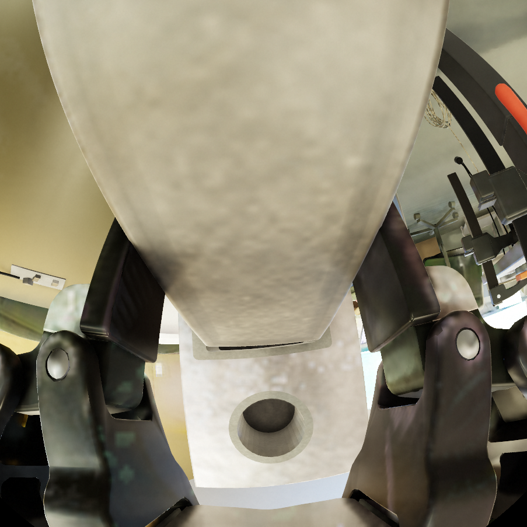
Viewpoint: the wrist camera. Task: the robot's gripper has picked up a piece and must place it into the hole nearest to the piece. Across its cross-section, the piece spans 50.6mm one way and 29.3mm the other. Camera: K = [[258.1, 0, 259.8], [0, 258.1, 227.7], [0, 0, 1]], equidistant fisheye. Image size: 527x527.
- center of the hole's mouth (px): (259, 316)
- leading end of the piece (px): (261, 315)
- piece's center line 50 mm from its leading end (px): (256, 249)
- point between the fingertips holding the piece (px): (254, 199)
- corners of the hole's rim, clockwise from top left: (203, 289), (309, 279), (318, 341), (206, 352)
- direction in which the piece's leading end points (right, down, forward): [0.03, 0.65, 0.76]
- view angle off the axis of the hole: 6°
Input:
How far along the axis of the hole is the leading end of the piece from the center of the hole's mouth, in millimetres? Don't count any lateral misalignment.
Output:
Can't tell exactly when looking along the axis: about 0 to 13 mm. A look from the side would help.
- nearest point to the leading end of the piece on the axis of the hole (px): (259, 315)
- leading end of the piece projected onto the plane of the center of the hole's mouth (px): (260, 316)
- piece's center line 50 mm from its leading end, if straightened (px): (261, 293)
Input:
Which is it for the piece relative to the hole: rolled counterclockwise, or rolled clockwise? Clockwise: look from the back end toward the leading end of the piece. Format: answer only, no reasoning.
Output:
clockwise
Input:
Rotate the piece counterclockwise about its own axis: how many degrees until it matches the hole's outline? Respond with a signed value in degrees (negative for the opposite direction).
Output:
+2
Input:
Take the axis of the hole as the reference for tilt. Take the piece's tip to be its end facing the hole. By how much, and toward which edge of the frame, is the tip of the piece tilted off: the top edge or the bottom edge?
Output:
15° toward the bottom edge
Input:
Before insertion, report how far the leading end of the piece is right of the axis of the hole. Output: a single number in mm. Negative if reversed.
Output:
+0.7
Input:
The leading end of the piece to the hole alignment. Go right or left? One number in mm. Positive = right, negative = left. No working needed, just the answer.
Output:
-0.7
